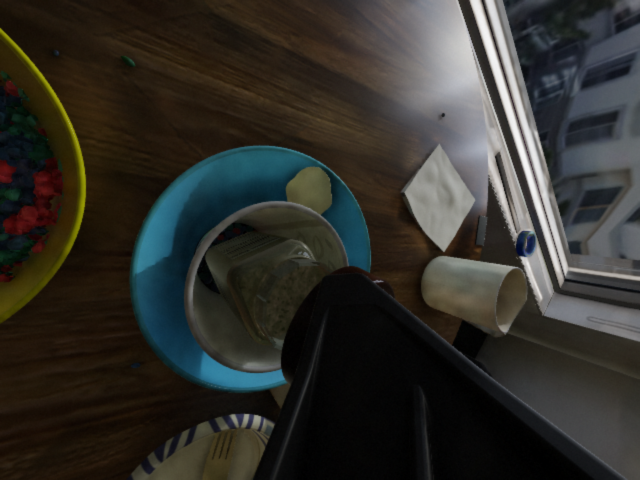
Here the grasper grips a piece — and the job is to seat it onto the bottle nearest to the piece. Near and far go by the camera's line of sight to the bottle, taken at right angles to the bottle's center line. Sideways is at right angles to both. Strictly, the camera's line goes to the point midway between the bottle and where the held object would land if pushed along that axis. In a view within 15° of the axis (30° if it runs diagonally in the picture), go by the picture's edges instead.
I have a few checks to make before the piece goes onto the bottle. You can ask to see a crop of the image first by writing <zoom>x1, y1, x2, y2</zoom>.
<zoom>200, 180, 430, 410</zoom>
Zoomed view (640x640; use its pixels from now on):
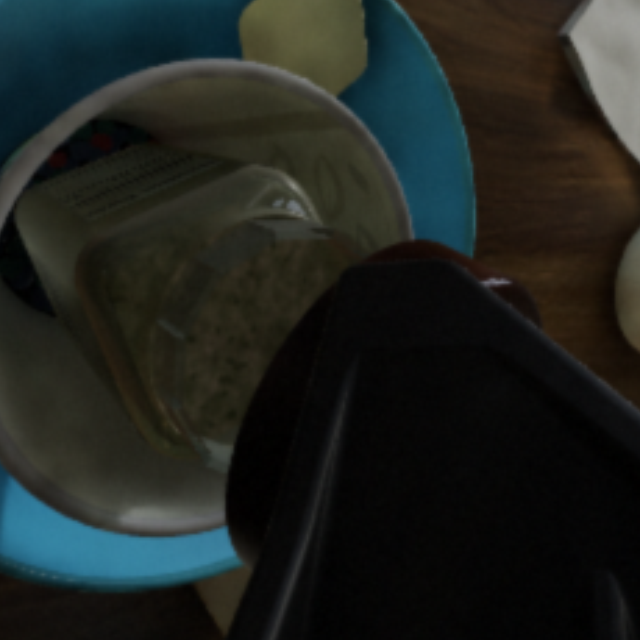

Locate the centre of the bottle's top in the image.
[298, 356]

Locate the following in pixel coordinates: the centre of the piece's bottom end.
[367, 407]

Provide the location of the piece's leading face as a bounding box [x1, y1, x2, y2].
[223, 238, 471, 575]

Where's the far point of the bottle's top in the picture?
[382, 412]

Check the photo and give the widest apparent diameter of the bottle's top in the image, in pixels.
270

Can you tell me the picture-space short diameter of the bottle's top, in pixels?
216

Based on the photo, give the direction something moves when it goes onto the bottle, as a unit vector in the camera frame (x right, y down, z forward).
[-0.52, -0.09, 0.85]

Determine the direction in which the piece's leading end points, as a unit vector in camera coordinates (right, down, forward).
[-0.71, -0.29, 0.64]

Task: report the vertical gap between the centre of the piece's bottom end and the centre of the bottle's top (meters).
0.0191

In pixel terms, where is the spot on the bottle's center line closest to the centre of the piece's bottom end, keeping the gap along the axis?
[371, 404]

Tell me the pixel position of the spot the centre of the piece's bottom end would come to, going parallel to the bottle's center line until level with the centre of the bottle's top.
[294, 358]

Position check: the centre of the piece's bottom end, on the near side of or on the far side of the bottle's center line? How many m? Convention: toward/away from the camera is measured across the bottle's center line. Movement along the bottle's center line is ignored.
0.0004 m to the near side

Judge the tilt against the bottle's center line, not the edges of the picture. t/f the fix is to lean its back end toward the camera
true

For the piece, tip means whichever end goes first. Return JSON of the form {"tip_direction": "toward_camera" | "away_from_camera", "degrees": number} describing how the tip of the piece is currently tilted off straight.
{"tip_direction": "toward_camera", "degrees": 20}
